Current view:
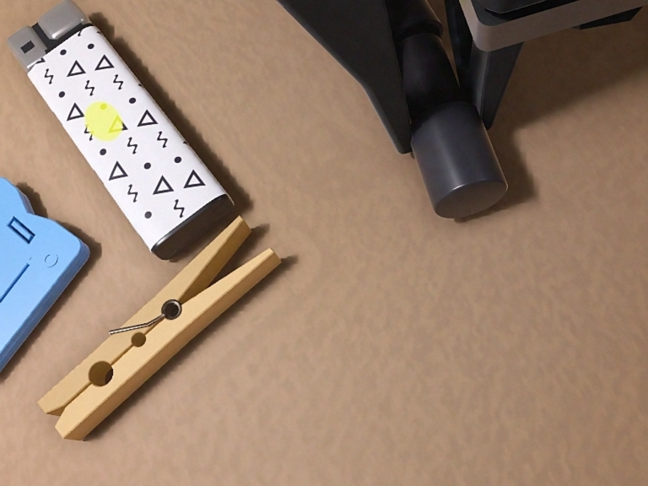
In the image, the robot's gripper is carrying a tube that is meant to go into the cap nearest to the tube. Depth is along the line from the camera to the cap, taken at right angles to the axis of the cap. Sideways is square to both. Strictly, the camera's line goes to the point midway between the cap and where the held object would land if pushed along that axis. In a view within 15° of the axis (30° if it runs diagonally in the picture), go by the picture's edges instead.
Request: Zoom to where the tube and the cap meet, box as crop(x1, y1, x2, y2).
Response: crop(280, 0, 560, 280)
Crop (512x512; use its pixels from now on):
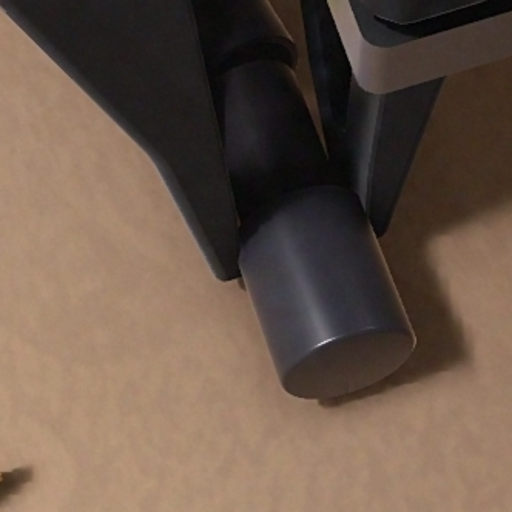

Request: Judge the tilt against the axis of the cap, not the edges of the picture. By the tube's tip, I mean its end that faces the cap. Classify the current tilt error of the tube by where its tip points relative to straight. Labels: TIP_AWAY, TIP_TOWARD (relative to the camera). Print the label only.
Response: TIP_AWAY

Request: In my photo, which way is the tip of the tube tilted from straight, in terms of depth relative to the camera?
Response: Away from the camera

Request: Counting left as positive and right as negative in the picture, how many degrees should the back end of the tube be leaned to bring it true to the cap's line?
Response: -9°

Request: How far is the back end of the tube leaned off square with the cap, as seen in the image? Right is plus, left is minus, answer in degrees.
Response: -9°

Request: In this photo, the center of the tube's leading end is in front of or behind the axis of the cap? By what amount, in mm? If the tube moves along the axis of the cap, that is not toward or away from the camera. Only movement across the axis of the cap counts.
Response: 0.4 mm in front

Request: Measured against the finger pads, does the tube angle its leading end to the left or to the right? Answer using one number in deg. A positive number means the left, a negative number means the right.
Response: 1
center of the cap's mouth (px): (242, 84)
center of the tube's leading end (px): (248, 94)
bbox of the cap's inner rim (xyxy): [192, 42, 292, 123]
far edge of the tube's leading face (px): (262, 118)
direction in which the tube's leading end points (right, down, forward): [-0.24, -0.89, 0.39]
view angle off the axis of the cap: 58 deg
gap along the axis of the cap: 2.1 mm
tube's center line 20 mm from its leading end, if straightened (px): (315, 206)
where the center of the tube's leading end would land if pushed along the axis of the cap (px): (241, 83)
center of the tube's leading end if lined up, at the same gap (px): (249, 95)
